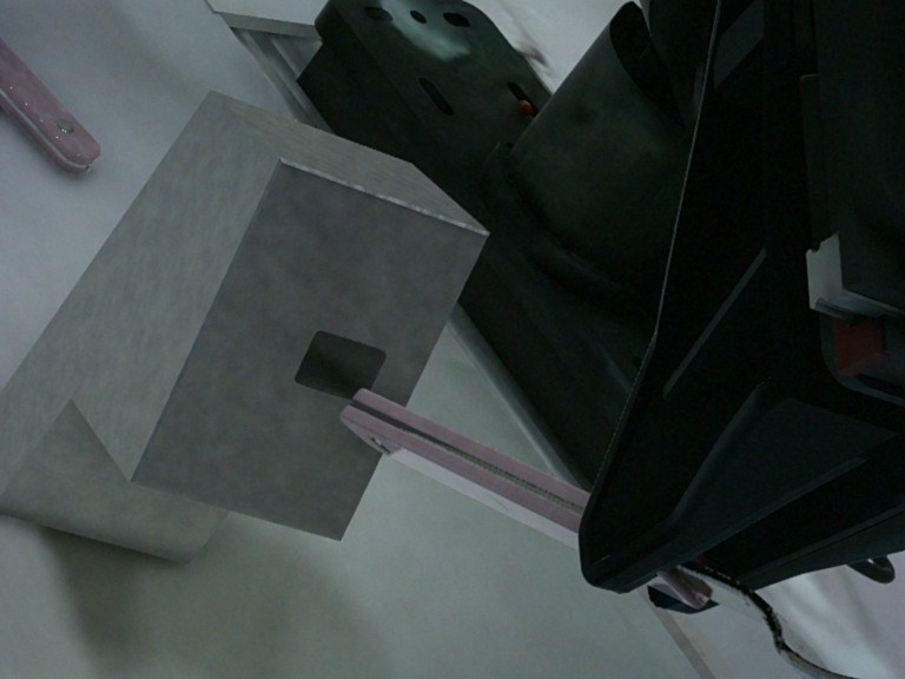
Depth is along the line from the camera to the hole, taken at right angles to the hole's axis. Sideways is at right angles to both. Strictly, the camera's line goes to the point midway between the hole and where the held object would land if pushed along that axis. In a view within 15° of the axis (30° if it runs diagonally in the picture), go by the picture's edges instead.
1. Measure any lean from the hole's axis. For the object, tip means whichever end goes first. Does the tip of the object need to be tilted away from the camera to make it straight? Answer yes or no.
no
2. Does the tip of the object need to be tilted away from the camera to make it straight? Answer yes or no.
no
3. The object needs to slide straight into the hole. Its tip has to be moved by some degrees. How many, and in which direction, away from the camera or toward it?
5.3 degrees, toward the camera.
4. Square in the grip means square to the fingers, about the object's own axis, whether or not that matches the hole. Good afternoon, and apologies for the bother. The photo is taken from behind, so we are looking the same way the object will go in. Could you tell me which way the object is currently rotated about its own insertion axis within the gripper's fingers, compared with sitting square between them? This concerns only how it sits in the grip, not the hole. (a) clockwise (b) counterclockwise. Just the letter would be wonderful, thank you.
a
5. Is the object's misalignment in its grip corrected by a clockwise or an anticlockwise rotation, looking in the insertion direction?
Anticlockwise
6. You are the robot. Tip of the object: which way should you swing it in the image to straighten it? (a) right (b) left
a
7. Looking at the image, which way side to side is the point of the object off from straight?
Left
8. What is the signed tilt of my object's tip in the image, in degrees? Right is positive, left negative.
-11.0°
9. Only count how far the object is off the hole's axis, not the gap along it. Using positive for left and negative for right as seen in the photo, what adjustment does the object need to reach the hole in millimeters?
-3.3 mm
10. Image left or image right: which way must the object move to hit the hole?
Image right
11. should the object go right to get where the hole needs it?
yes
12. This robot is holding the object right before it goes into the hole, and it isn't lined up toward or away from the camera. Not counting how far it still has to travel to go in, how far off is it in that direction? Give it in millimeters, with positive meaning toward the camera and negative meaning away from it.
-1.4 mm
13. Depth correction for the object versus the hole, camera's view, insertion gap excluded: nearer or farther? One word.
nearer
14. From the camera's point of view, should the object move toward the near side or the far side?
Toward the near side.
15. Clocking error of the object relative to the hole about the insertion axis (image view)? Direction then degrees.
CW 21.3 deg
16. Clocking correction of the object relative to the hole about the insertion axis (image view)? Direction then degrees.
CCW 21.3 deg
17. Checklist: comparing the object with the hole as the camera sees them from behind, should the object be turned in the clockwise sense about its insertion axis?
No
